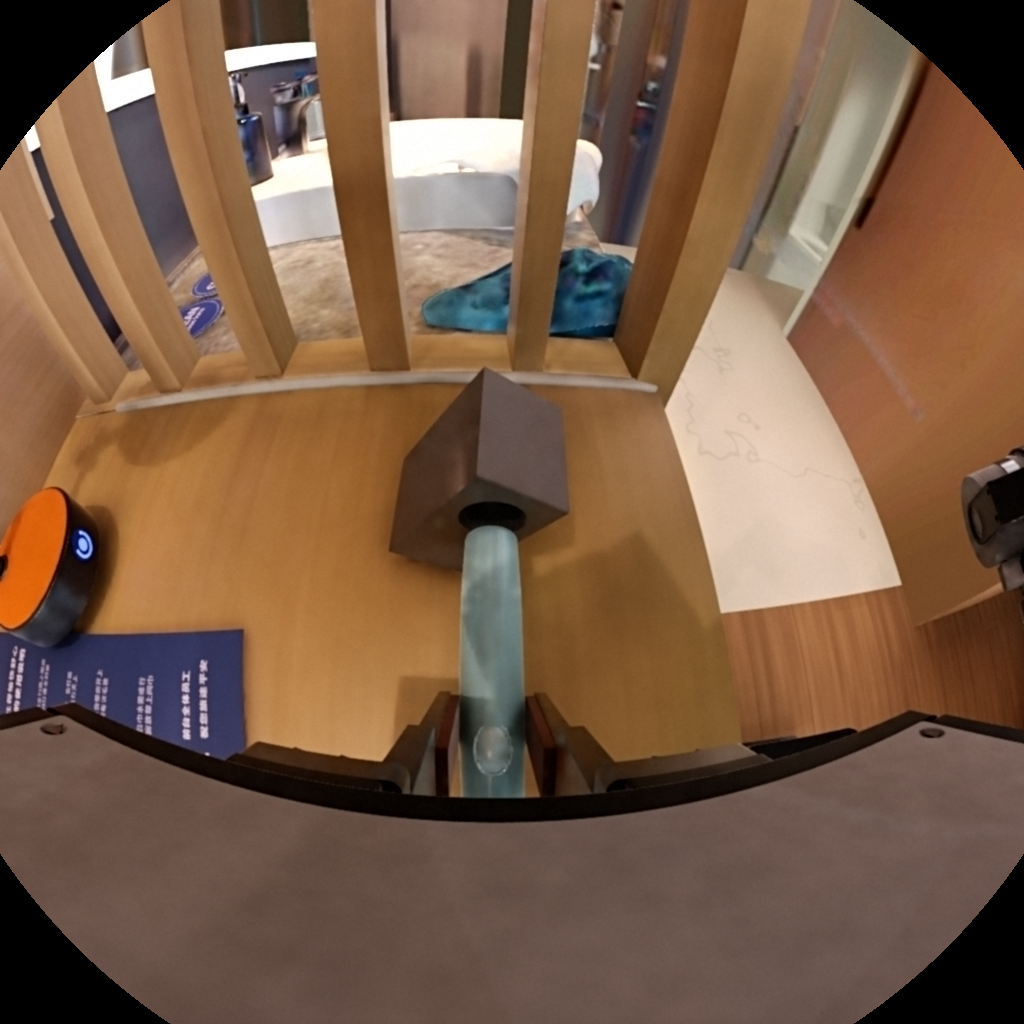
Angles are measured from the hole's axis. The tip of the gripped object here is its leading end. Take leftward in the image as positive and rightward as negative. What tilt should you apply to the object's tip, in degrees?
-1.6°
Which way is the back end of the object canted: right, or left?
It's canted right.
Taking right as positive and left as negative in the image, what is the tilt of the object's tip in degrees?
-1.6°
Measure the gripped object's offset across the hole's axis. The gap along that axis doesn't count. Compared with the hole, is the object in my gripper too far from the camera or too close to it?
It's too far from the camera.
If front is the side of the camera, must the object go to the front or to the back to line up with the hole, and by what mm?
To the front, 3.1 mm.
